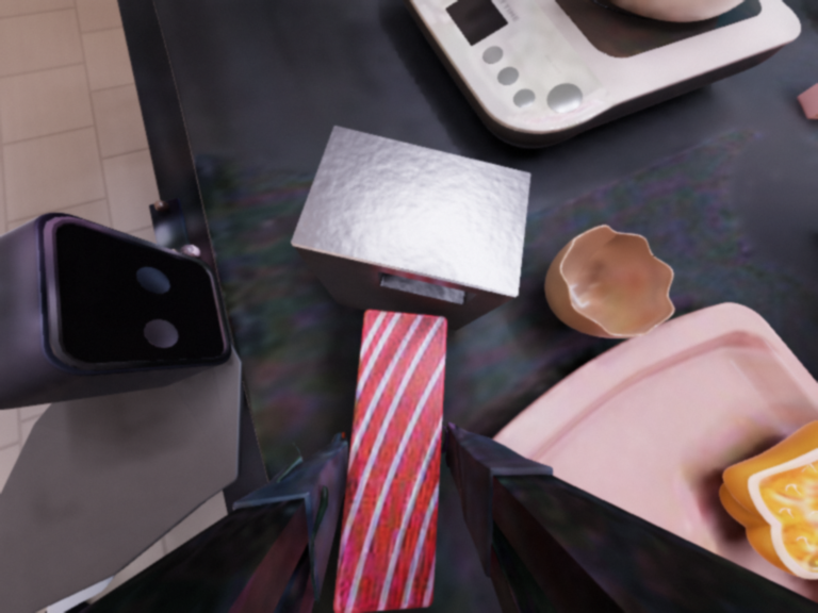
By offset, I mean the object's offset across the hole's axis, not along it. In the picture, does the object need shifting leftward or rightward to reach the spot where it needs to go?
It needs shifting rightward.
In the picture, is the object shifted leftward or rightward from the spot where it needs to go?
It's shifted leftward.
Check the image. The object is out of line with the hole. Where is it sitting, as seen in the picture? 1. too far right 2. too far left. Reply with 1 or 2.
2
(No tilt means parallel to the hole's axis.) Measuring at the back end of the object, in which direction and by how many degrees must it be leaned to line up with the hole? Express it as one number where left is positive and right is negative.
+8°
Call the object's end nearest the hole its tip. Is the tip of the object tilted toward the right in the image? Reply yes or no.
no
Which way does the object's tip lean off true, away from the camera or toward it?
Toward
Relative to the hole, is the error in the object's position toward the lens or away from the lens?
Away from the lens
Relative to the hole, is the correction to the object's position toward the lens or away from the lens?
Toward the lens
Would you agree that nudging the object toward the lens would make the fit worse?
No
